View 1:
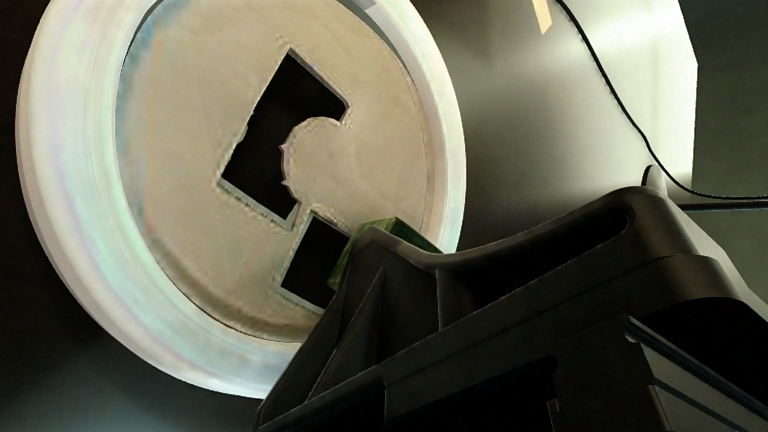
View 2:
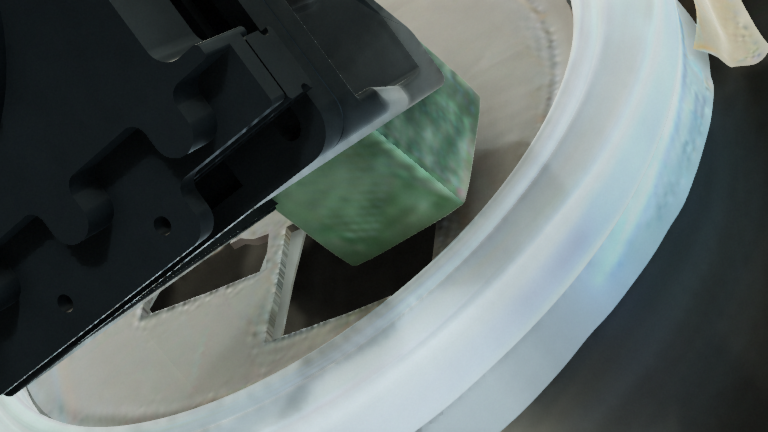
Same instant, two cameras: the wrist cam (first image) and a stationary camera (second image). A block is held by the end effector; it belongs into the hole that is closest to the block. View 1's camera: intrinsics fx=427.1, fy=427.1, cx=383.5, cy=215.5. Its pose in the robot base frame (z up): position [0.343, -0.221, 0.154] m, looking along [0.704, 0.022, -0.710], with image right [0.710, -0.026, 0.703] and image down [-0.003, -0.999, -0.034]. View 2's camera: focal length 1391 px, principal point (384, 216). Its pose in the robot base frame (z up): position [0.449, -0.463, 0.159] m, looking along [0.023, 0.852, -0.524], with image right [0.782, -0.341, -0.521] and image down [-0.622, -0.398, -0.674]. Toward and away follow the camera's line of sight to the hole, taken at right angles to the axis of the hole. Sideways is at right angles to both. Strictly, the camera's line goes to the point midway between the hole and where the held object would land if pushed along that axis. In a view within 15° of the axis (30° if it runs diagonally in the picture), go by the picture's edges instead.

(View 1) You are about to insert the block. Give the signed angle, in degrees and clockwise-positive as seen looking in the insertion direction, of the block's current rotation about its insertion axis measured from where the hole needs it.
+7°

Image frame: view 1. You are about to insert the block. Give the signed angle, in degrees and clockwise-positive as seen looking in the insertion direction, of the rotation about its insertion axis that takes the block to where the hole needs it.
-7°

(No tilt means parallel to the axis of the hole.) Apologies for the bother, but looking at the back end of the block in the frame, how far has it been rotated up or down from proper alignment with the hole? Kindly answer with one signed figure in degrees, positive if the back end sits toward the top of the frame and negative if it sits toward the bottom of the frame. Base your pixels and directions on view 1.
+3°

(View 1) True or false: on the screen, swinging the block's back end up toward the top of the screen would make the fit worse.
True

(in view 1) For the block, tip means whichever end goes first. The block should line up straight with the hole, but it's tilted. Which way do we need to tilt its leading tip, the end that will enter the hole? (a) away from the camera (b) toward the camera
b

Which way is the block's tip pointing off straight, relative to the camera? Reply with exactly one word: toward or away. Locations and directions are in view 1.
away

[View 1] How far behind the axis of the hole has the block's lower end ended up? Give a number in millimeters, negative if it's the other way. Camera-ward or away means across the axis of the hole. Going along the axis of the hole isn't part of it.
18

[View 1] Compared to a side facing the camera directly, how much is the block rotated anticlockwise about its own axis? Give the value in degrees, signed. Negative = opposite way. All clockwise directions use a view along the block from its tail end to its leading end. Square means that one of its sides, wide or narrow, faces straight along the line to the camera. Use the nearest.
-32
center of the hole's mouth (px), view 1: (329, 269)
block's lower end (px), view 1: (368, 271)
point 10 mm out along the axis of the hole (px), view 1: (345, 270)
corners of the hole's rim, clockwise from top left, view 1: (311, 208), (373, 249), (345, 325), (274, 293)
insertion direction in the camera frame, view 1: [-0.70, 0.03, 0.71]
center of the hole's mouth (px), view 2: (354, 250)
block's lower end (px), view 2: (419, 183)
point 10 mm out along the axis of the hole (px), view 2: (326, 215)
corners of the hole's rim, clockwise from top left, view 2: (286, 226), (441, 159), (433, 279), (263, 346)
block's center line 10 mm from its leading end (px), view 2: (382, 153)
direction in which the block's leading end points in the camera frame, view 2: [0.71, 0.56, 0.44]
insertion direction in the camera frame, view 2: [0.52, 0.67, 0.52]
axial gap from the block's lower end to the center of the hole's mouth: 4 mm
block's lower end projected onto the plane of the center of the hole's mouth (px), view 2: (430, 198)
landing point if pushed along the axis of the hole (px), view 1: (362, 270)
